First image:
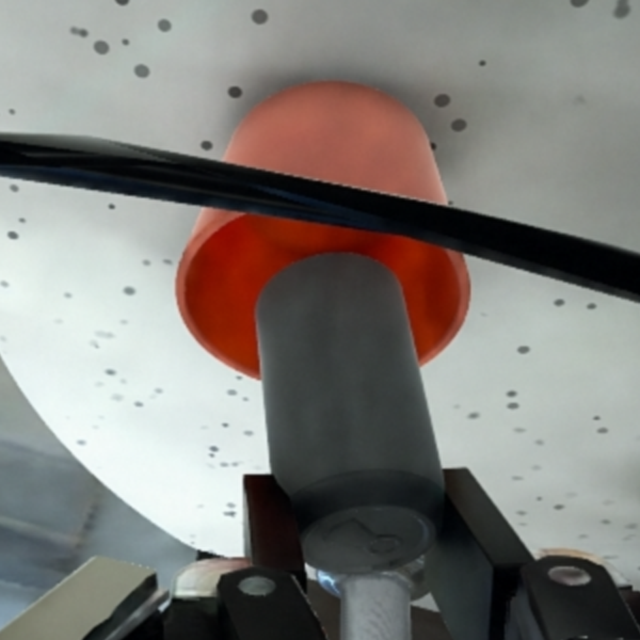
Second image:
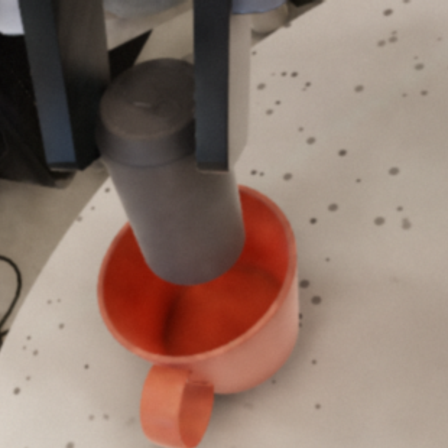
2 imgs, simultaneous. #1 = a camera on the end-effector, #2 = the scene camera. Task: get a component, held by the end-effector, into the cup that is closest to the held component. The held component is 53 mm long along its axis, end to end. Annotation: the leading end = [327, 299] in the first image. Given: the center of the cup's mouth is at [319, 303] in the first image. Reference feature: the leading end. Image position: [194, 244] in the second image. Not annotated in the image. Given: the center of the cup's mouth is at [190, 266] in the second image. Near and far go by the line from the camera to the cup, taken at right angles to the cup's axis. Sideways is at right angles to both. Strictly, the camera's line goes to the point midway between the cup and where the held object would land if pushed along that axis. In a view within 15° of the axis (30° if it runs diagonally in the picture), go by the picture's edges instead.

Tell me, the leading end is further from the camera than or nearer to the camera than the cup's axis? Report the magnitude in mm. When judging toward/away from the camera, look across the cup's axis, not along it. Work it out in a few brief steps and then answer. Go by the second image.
The second image: leading end at [194, 244], cup at [190, 266]
The first image: leading end at [327, 299], cup at [319, 303]
Let g be the gap along the axis, d the offset away from the second image's camera, and s the offset to the right in the second image
s ≈ 4.1 mm
In the second image it looks 4.5 mm out along the axis: 0.6 g + 0.8 d - 0.01 s = 4.5
In the first image it looks -0.9 mm out along the axis: 0.74 g - 0.55 d - 0.39 s = -0.9
Solving: g = 3.3 mm, d = 3.2 mm
=> Further, 3.2 mm
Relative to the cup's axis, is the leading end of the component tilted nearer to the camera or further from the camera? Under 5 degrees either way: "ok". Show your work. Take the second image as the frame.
If it were straight, the component would be seen about 38° from end-on
It's seen about 35° from end-on
Its tail end leans 38 - 35 = 3° nearer to the camera, so its leading end points further from the camera
=> ok
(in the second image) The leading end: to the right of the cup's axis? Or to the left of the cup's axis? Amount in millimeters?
Right, 4.1 mm
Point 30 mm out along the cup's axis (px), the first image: [311, 427]
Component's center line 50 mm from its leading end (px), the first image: [362, 524]
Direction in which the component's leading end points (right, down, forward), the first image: [-0.02, -0.80, 0.59]
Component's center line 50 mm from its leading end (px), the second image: [155, 109]
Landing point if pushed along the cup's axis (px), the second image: [198, 251]
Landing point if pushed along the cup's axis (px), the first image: [328, 286]
